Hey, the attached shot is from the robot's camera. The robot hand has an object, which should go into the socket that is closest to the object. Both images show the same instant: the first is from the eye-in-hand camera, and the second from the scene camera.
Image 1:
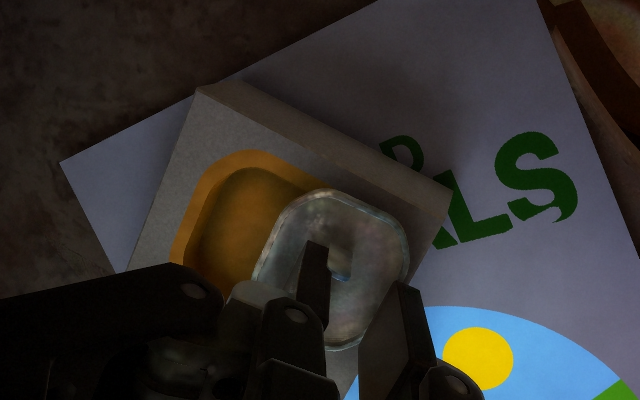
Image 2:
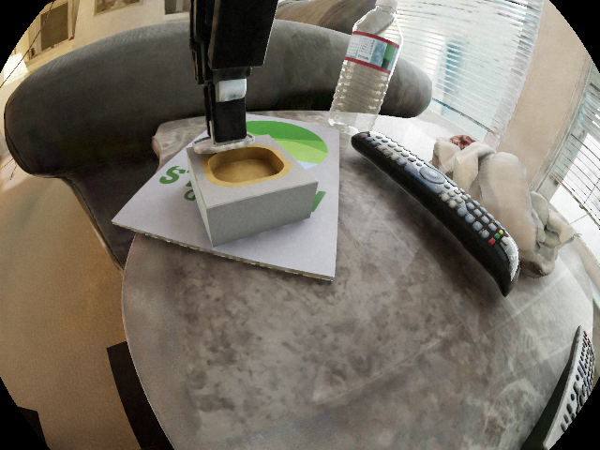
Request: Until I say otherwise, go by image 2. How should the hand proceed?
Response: Tilt the object's rear end 4.9 degrees right and 10.3 degrees closer to the camera, pivoting on its leading end. Move the object 14 mm right and 15 mm closer to the camera. Then slide it straight in.
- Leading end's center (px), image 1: x=329, y=269
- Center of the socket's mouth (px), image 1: x=260, y=256
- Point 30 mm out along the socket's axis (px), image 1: x=215, y=300
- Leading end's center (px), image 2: x=223, y=143
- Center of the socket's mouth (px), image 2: x=245, y=162
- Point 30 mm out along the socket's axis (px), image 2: x=247, y=116
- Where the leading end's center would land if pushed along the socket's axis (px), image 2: x=223, y=152
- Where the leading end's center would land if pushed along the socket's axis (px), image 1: x=335, y=260
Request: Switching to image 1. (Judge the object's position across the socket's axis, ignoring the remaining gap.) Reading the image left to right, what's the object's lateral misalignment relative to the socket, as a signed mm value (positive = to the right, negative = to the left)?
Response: +20 mm
